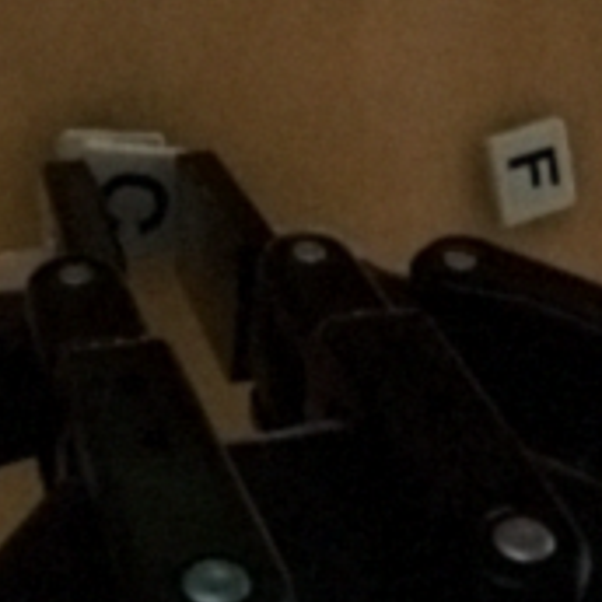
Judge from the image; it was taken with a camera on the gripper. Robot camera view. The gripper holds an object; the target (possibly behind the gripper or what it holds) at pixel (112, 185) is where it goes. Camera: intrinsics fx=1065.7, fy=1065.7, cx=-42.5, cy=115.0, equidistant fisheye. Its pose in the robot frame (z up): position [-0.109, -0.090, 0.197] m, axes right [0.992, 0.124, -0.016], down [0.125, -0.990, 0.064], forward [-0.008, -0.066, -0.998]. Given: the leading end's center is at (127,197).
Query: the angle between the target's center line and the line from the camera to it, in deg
10 degrees
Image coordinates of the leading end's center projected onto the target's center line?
(125,198)
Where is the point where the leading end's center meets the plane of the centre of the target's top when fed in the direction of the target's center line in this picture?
(113,184)
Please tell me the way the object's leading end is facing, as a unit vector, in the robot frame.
[-0.08, 0.18, -0.98]
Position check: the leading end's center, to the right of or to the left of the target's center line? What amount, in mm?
Right, 0.2 mm
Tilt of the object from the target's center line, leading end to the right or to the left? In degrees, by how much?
Can't tell exactly from this view: probably between 8 degrees left and 29 degrees right. A closer look or another angle would help.
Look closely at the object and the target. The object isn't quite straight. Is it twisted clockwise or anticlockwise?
clockwise
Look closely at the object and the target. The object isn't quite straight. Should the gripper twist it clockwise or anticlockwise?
anticlockwise
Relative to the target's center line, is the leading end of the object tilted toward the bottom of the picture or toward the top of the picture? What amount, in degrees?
Hard to tell from this view: somewhere between 36 degrees up and 0 degrees. I'd look again from closer, or from another side.
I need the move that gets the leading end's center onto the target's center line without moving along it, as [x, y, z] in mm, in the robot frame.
[-0.2, -0.2, 0.0]
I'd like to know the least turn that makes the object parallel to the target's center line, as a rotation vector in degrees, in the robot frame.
[-10, -5, 0]
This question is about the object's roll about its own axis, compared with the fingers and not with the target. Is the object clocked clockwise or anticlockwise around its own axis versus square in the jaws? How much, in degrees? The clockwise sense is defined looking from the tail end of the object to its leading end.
Clockwise, 11 degrees
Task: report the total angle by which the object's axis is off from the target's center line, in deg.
11 degrees
